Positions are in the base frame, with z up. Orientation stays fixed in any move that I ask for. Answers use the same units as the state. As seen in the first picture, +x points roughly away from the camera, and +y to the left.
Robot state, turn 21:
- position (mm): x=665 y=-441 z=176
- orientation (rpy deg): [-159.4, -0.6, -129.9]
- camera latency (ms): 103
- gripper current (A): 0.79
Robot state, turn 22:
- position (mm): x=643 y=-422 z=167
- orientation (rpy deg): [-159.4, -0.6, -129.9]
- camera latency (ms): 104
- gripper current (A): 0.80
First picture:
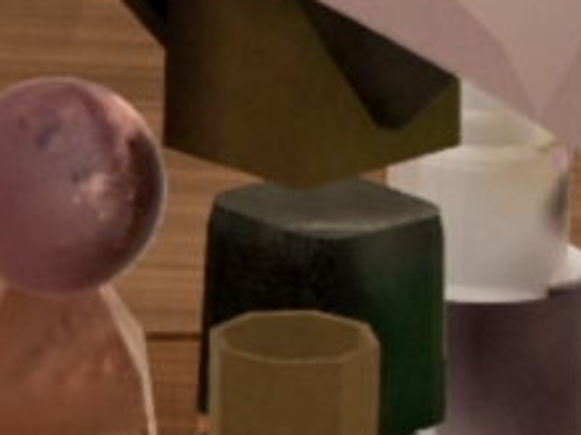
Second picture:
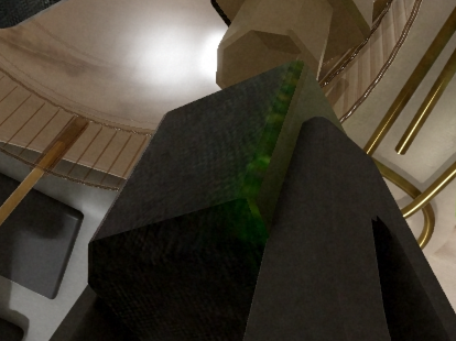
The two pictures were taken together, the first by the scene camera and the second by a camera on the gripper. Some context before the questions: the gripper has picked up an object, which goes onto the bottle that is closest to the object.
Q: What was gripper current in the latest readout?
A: 0.80 A
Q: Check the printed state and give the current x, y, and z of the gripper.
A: x=643 y=-422 z=167
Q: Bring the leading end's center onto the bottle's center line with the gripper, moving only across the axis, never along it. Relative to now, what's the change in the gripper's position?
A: x=7 y=1 z=0
